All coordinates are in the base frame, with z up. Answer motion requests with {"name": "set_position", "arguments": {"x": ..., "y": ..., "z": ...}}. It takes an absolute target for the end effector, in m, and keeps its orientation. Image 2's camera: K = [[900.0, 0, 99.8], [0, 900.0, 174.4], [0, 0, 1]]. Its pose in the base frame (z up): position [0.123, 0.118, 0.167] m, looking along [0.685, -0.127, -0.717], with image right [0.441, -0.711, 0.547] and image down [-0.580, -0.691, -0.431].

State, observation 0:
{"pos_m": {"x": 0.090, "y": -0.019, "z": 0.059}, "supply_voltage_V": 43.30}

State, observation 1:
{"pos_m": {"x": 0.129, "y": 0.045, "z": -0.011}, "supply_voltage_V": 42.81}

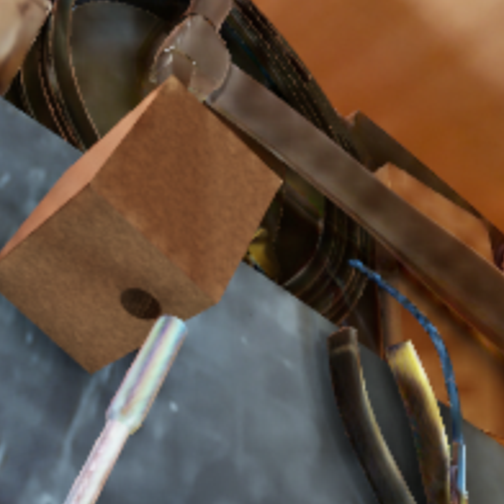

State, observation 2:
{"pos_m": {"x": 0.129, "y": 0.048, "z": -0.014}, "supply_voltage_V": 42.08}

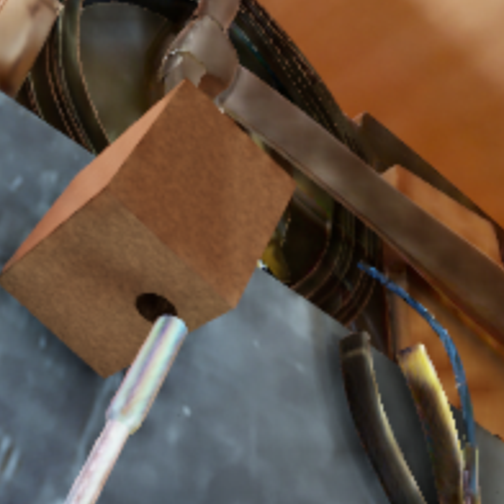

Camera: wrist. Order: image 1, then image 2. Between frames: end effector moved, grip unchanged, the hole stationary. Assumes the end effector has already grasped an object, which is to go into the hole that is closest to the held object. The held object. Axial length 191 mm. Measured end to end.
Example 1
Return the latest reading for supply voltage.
42.08 V
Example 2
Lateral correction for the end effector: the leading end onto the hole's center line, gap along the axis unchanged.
{"name": "set_position", "arguments": {"x": 0.129, "y": 0.051, "z": -0.022}}
